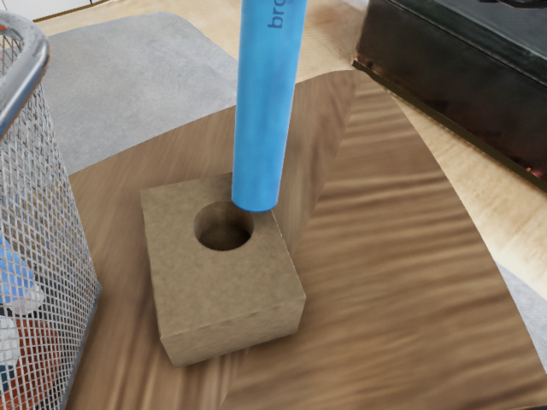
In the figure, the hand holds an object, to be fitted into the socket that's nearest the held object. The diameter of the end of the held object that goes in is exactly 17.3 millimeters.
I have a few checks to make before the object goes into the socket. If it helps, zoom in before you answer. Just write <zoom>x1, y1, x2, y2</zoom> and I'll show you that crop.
<zoom>130, 10, 390, 270</zoom>
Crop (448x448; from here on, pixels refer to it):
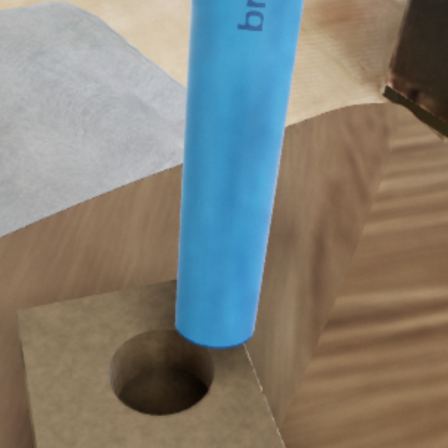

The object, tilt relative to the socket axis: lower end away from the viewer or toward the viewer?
toward

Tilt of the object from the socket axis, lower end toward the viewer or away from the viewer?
toward

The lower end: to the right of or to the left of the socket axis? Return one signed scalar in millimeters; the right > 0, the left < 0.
11.7

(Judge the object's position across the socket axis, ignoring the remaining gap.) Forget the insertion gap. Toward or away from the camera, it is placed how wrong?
Too far away from the camera

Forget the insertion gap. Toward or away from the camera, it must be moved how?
Toward the camera

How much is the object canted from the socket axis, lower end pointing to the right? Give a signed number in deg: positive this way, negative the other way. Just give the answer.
-4.4

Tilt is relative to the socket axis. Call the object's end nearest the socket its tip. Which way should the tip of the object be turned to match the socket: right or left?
Right

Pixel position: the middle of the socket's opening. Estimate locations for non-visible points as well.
(161, 370)

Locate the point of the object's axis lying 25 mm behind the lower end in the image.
(225, 219)

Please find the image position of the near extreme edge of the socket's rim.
(161, 415)

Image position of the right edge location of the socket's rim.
(214, 368)

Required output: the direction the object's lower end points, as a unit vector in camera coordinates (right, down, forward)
[-0.11, 0.82, 0.57]

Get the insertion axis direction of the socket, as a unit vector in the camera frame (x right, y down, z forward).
[-0.06, 0.62, 0.79]

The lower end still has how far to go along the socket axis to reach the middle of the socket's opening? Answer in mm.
7.4 mm

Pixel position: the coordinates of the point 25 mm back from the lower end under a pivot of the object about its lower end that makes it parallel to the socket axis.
(217, 241)

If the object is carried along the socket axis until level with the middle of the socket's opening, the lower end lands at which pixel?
(214, 346)

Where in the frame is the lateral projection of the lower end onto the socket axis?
(160, 349)
